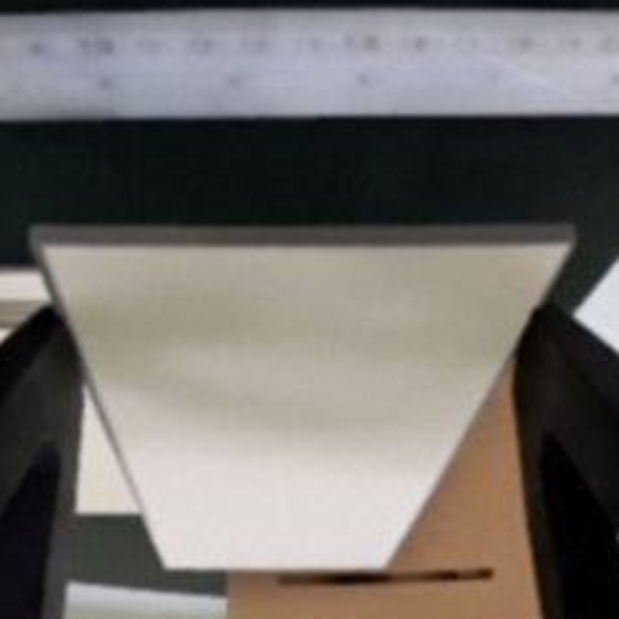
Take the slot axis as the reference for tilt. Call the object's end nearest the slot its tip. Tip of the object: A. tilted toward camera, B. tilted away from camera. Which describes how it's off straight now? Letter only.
B

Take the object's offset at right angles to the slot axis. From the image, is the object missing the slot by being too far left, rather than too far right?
Yes

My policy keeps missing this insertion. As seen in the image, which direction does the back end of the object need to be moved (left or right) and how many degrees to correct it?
Left, 2 degrees

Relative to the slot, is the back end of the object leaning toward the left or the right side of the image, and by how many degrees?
Toward the right side, 2 degrees

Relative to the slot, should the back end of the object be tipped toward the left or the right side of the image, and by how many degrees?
Toward the left side, 2 degrees
